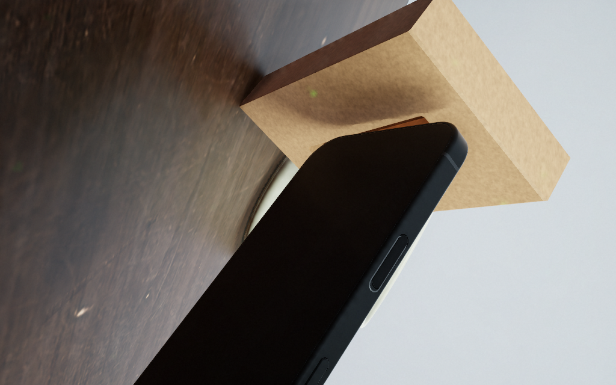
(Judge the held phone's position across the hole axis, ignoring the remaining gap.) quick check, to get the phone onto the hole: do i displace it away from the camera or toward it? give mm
away from the camera, 27.5 mm
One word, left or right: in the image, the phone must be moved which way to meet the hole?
left
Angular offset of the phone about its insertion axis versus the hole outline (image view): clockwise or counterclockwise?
clockwise
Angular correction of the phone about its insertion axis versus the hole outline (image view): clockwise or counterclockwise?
counterclockwise
